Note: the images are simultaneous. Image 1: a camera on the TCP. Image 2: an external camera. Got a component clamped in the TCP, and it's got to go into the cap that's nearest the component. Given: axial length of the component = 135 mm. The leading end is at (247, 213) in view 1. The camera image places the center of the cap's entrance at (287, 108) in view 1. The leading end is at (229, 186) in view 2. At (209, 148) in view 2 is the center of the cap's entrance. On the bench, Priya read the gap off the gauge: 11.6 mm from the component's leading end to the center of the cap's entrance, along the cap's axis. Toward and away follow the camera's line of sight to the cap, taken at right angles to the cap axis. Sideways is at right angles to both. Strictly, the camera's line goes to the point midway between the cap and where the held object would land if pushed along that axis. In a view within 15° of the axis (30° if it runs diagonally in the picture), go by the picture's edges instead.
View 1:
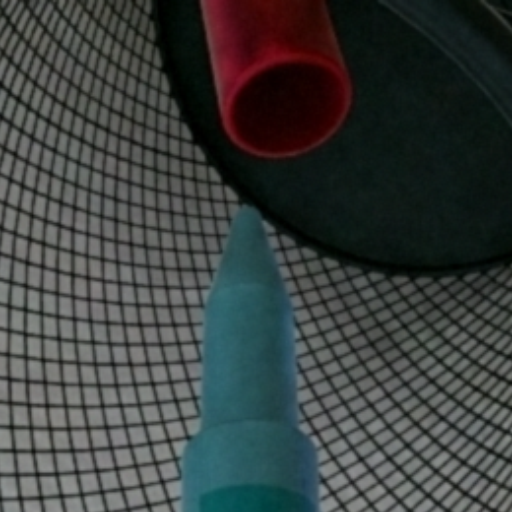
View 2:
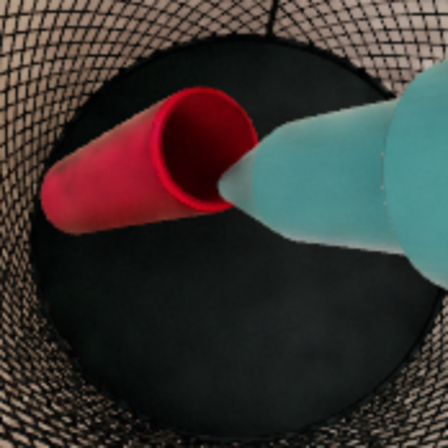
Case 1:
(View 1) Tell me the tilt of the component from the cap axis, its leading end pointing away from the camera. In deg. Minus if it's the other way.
-1.4
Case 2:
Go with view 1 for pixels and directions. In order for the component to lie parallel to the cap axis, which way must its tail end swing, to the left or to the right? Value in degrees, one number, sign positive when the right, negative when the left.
+9.9
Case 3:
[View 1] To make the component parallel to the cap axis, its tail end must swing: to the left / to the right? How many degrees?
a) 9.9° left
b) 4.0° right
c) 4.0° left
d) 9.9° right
d
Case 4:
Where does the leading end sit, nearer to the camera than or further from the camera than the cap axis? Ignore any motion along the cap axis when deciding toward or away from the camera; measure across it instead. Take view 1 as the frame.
further
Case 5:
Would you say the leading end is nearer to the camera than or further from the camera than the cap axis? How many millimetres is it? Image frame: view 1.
further, 3.3 mm
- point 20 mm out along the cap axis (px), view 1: (317, 228)
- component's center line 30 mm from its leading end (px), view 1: (249, 417)
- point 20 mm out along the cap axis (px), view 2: (315, 115)
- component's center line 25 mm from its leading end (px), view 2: (375, 177)
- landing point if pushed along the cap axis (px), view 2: (174, 199)
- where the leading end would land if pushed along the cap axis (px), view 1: (231, 145)
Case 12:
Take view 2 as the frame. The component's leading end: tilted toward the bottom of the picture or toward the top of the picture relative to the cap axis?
up
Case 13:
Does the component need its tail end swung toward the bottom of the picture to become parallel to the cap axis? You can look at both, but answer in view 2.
no
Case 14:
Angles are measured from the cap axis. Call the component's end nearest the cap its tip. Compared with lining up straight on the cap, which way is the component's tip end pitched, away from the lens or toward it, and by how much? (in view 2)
Away from the lens, 9.3°
